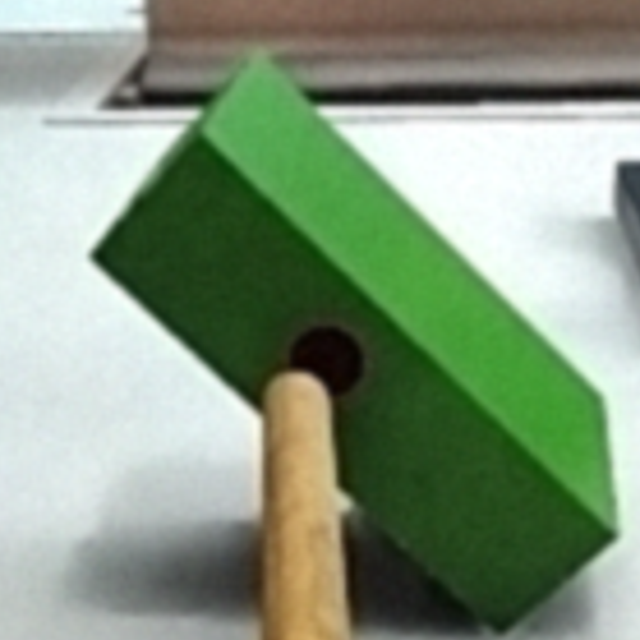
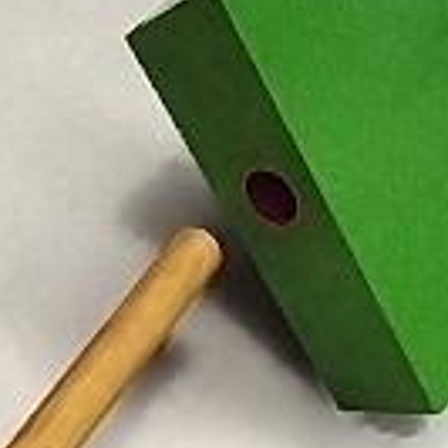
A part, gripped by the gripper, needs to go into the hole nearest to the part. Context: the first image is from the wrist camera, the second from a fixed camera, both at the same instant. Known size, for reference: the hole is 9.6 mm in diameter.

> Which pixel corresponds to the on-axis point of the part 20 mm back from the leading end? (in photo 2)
x=129, y=337

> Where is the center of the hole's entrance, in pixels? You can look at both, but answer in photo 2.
x=271, y=197

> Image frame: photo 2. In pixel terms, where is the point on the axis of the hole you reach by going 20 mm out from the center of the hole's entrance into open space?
x=189, y=277

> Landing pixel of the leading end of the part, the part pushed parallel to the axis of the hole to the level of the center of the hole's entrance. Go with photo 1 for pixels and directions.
x=307, y=361

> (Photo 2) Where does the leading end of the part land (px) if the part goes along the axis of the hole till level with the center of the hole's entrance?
x=258, y=189

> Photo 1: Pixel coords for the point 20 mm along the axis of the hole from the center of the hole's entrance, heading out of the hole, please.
x=310, y=419

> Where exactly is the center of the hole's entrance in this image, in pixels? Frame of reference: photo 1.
x=326, y=362

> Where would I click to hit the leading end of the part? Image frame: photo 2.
x=202, y=243

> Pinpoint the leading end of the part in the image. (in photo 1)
x=295, y=400

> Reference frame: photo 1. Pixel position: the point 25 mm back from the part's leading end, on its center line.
x=298, y=482

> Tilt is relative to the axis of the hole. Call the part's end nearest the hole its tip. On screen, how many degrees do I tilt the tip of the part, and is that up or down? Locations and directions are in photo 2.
6.6°, down

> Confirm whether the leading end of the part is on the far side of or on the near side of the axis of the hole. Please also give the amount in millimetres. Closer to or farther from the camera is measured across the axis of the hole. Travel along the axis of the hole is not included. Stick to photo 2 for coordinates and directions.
1 mm to the far side

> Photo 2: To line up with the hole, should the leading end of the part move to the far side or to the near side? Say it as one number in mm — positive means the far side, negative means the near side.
-1
